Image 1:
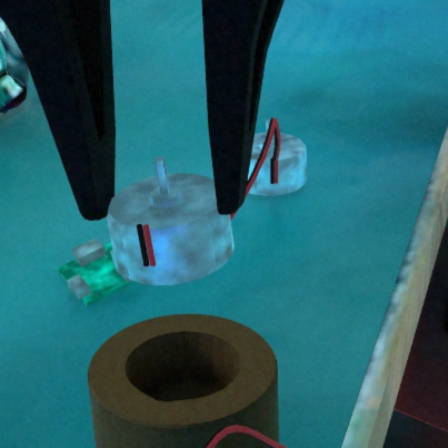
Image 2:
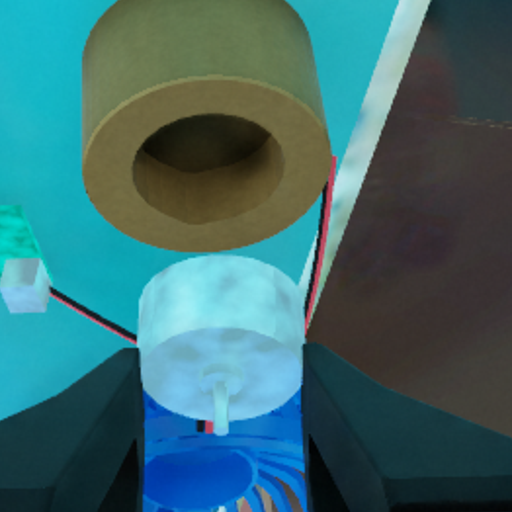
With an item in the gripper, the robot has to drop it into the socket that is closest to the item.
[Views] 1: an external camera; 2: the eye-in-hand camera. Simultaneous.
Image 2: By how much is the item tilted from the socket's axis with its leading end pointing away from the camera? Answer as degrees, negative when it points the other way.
-0.8
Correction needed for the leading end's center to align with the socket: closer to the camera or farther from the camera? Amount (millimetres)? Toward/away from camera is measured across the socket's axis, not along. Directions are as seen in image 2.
Closer, 0.3 mm
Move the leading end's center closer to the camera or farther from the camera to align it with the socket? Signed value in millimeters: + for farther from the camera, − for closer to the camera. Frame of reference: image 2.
-0.3
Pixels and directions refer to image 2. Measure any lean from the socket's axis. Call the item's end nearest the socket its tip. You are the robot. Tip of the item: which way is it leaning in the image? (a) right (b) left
a
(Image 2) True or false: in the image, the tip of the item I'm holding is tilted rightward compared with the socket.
True
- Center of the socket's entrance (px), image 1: [182, 365]
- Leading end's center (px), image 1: [174, 252]
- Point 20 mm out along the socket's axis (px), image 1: [176, 284]
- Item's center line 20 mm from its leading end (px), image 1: [159, 162]
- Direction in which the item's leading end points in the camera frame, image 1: [0.14, 0.87, 0.47]
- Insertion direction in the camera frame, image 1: [0.06, 0.88, 0.46]
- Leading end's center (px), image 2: [221, 307]
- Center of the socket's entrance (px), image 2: [207, 171]
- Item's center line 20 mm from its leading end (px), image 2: [221, 424]
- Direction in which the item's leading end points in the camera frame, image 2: [0.00, -0.70, 0.72]
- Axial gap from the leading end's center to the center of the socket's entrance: 27.6 mm
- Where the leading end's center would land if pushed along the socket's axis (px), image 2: [208, 172]
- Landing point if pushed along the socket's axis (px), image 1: [182, 366]
